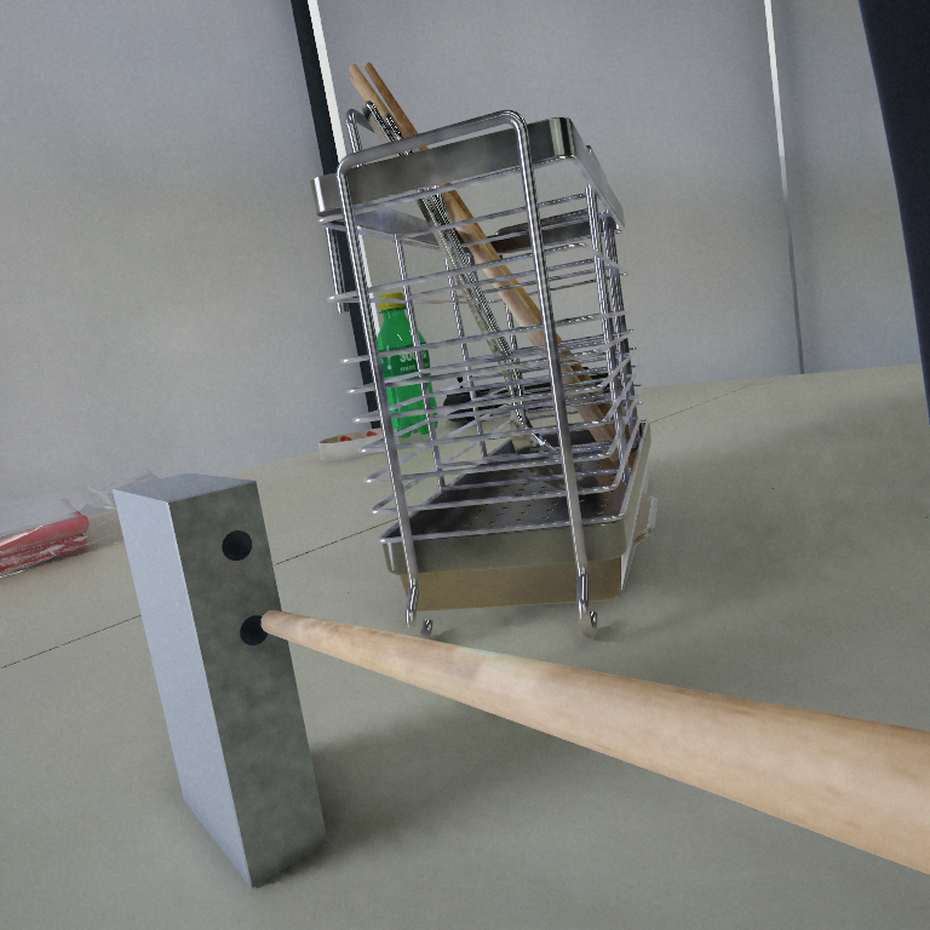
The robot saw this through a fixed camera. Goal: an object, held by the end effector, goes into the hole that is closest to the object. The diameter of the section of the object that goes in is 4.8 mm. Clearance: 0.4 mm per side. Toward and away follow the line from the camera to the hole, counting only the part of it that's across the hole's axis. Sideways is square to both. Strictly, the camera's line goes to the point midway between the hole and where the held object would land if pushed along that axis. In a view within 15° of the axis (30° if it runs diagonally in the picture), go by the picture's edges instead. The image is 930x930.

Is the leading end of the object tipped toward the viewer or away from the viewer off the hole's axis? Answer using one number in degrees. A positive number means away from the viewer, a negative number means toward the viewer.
4
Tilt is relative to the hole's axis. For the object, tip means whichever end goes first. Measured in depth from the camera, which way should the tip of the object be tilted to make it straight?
Toward the camera
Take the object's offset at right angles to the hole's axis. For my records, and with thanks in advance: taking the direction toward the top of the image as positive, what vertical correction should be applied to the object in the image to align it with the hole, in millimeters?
-2.7 mm
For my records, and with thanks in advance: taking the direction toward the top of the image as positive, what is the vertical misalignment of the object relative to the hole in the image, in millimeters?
+2.7 mm
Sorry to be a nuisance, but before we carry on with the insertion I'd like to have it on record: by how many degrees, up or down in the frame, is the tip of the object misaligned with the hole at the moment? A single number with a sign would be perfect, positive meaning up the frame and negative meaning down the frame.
-4°
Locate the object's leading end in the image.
[271, 621]
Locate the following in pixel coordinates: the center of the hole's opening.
[254, 630]
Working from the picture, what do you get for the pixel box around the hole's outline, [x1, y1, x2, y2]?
[239, 615, 269, 645]
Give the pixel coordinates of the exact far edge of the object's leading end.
[281, 626]
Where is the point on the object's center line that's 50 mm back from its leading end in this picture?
[420, 661]
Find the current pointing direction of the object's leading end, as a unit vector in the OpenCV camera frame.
[-0.59, 0.08, 0.80]
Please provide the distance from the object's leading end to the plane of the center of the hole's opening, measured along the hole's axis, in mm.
5.3 mm
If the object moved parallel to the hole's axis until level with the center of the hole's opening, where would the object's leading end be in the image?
[260, 615]
